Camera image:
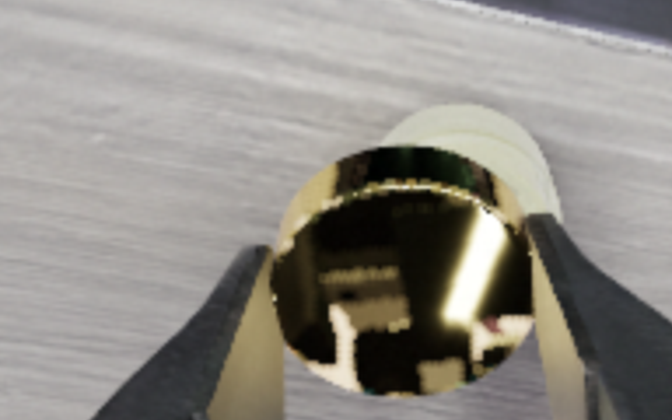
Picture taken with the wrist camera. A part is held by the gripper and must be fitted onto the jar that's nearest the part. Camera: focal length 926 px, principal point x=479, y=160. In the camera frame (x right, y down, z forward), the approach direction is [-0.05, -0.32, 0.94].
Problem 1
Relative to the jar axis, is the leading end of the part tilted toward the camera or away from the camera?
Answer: toward
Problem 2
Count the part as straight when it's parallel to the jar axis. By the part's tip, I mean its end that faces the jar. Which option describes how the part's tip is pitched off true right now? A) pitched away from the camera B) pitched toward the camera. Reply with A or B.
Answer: B
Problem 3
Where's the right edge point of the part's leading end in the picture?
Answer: x=531, y=250
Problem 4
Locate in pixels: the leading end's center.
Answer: x=405, y=254
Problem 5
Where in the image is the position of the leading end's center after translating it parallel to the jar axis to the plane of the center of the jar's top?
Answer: x=408, y=207
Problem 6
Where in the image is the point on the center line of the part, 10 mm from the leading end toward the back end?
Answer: x=406, y=283
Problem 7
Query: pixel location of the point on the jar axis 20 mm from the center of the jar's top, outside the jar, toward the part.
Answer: x=464, y=286
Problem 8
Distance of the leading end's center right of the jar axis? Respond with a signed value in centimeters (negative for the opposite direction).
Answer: -1.32
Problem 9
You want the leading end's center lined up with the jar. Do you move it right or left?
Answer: right
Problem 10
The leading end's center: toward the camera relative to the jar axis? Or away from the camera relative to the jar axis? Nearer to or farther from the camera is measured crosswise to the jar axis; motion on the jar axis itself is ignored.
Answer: toward
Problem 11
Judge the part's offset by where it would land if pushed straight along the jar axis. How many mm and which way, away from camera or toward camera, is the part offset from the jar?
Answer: 11.5 mm toward the camera.
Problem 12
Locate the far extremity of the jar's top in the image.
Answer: x=462, y=335
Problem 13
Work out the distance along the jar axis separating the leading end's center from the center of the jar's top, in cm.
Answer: 2.75 cm
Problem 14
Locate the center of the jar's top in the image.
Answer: x=462, y=250
